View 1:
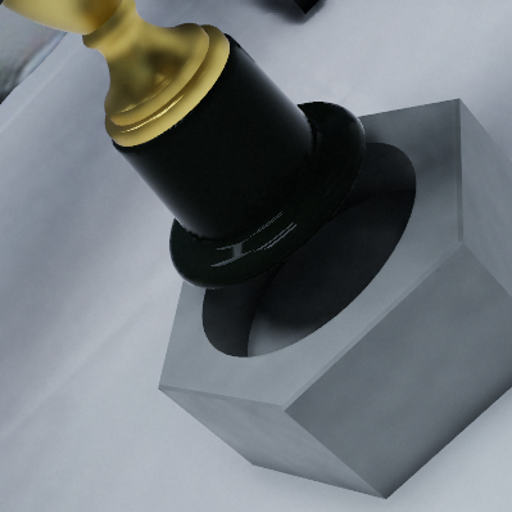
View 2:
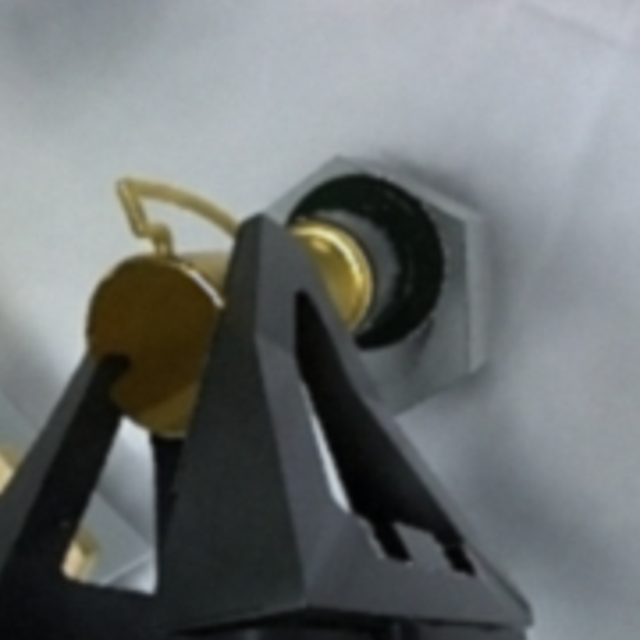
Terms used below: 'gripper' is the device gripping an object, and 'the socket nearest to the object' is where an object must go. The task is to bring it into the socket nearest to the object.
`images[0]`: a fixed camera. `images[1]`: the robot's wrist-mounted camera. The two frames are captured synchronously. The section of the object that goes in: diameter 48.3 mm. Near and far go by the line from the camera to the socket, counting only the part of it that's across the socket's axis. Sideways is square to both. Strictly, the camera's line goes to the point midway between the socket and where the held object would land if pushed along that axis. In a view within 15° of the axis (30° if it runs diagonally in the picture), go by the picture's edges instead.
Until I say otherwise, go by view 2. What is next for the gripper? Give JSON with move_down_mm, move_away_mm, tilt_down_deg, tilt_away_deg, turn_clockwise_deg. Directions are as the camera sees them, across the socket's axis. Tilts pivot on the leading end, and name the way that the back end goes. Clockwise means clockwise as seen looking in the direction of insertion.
{"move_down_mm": 9.0, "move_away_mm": 10.2, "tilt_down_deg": -4, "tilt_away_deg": 0, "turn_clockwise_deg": 0}
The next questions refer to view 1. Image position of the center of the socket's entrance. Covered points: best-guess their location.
(302, 246)
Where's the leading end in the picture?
(265, 195)
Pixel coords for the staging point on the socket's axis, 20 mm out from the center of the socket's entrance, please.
(236, 181)
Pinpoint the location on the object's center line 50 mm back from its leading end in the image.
(104, 17)
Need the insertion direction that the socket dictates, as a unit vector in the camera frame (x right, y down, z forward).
[0.67, 0.58, 0.46]
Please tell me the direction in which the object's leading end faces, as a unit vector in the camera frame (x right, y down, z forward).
[0.62, 0.59, 0.52]
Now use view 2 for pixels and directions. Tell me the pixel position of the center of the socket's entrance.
(344, 300)
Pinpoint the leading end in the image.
(360, 262)
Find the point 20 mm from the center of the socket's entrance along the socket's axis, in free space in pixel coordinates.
(315, 310)
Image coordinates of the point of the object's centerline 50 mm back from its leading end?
(278, 297)
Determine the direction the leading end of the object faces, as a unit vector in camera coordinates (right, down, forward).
[0.51, -0.13, 0.85]
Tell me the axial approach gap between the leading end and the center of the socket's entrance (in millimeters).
7 mm
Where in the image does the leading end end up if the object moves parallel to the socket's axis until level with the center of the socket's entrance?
(369, 260)
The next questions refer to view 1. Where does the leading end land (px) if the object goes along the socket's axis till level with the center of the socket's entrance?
(286, 216)
